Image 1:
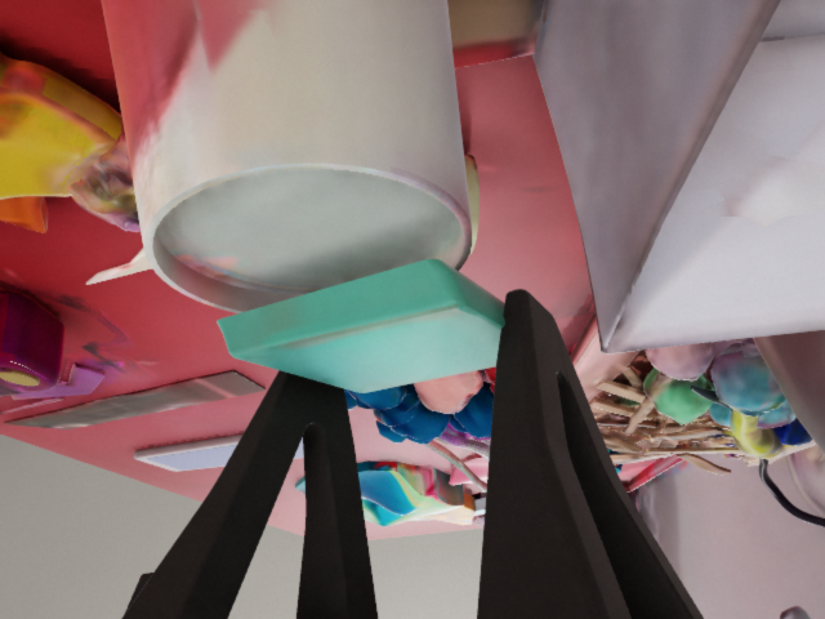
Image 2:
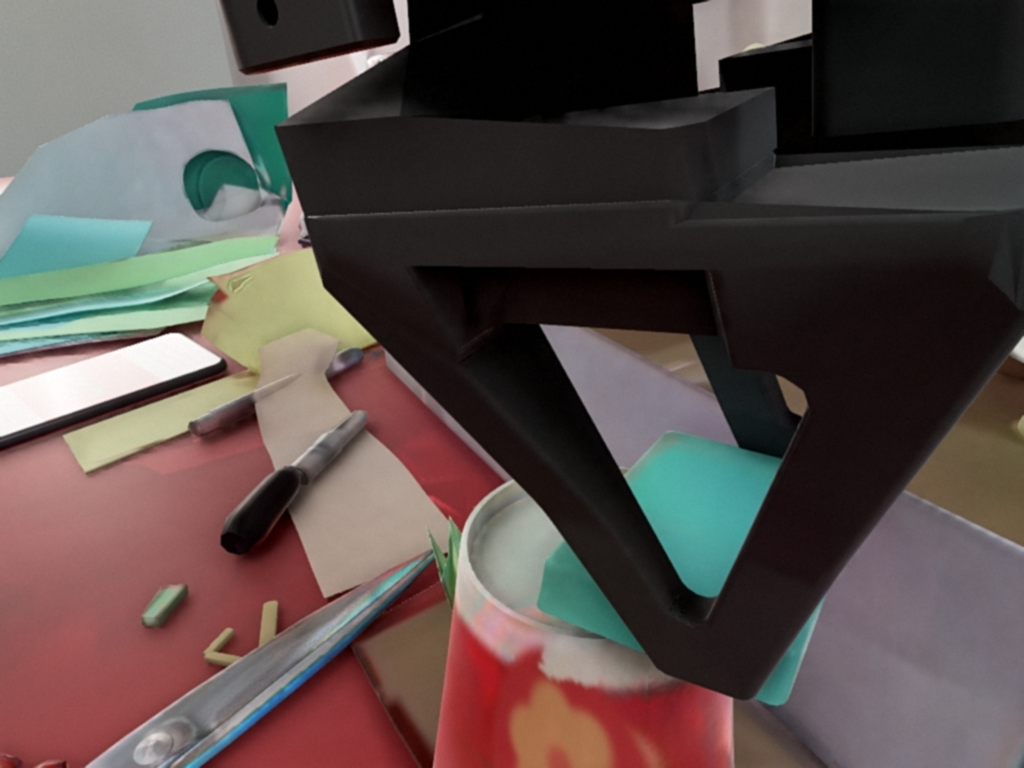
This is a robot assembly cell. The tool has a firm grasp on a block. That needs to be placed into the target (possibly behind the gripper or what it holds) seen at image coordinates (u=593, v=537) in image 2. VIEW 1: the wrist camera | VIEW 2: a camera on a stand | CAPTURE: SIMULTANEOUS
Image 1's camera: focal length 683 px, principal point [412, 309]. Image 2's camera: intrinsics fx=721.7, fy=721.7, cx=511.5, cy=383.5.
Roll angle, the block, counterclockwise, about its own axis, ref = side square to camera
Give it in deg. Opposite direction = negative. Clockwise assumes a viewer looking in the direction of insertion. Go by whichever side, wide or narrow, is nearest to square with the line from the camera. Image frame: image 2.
-19

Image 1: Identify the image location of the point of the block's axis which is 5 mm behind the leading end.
[380, 342]

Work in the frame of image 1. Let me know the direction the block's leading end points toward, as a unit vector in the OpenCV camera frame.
[-0.06, -0.93, 0.37]

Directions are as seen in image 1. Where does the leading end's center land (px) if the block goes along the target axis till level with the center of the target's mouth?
[378, 300]

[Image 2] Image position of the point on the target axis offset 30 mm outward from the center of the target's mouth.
[591, 400]

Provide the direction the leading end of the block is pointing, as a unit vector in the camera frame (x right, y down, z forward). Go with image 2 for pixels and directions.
[0.09, 0.89, 0.46]

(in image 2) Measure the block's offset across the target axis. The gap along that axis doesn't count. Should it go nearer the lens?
No

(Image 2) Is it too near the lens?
Yes

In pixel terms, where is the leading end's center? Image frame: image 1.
[379, 318]

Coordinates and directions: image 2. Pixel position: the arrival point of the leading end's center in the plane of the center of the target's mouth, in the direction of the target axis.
[699, 581]

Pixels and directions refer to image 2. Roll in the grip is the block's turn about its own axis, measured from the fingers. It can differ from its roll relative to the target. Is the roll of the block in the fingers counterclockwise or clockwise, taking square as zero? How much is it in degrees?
0°

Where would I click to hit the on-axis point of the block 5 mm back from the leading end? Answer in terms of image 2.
[701, 542]

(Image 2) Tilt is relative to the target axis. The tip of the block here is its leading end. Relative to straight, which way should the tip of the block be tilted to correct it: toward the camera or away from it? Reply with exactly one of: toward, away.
toward

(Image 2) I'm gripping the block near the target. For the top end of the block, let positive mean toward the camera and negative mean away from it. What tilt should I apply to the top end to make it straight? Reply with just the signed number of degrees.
-2

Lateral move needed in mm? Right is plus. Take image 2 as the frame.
-19.5 mm

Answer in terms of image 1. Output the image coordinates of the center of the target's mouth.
[312, 258]

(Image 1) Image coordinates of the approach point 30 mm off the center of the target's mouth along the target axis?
[320, 437]

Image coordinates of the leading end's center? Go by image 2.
[700, 564]

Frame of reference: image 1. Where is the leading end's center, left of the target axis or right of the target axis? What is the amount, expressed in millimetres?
right, 11.1 mm
